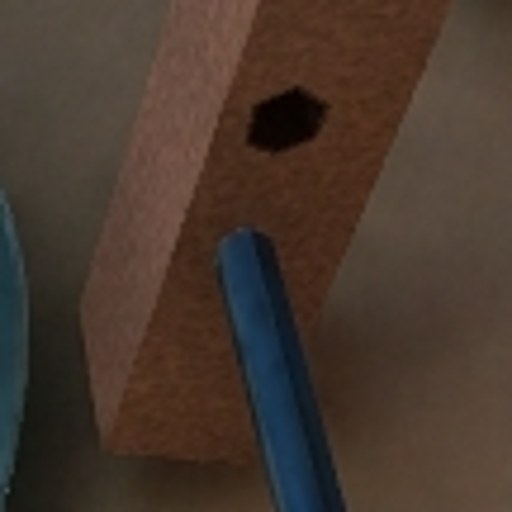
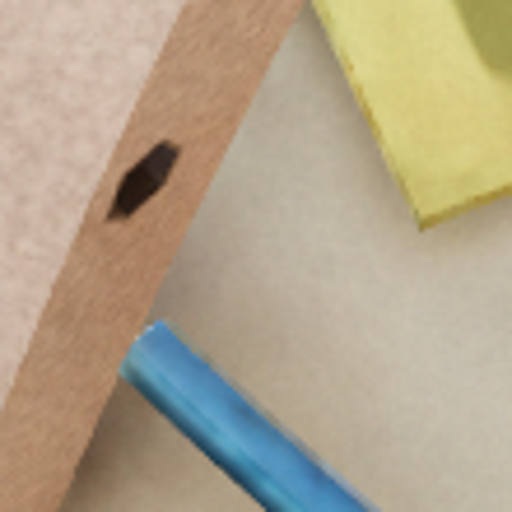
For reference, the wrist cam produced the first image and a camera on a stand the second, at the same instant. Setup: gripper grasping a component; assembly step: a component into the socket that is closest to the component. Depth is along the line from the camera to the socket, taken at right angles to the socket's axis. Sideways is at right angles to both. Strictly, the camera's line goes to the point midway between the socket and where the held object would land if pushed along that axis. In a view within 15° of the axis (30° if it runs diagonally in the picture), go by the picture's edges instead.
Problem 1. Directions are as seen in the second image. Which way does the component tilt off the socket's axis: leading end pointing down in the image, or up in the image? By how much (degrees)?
Up, 3°

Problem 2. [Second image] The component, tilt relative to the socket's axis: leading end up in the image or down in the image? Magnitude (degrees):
Up, 3°

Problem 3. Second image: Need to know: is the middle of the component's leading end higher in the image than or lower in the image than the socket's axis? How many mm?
Lower, 12 mm

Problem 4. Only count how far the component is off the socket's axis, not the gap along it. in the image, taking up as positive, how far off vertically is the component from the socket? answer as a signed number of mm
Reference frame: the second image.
-12 mm

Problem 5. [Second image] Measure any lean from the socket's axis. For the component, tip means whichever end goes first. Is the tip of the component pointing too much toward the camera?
Yes

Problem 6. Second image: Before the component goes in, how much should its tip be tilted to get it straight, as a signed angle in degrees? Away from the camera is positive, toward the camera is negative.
+6°

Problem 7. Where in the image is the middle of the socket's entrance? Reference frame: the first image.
[286, 120]

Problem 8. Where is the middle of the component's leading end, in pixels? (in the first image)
[241, 245]

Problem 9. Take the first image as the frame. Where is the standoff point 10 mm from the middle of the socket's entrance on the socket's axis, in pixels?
[301, 172]

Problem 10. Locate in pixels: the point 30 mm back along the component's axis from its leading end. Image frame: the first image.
[292, 442]

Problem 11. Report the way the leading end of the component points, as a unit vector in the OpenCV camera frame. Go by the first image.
[-0.19, -0.82, 0.55]

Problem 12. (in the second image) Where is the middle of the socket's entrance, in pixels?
[144, 180]

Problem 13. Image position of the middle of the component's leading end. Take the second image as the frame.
[143, 341]

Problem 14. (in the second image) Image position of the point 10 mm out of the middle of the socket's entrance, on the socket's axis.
[216, 242]

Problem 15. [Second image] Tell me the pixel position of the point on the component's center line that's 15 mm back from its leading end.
[254, 446]

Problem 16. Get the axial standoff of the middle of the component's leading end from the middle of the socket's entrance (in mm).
9 mm

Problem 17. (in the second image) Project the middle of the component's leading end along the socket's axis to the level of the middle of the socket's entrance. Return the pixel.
[79, 283]

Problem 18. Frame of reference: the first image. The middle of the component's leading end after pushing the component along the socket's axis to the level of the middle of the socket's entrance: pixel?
[229, 198]
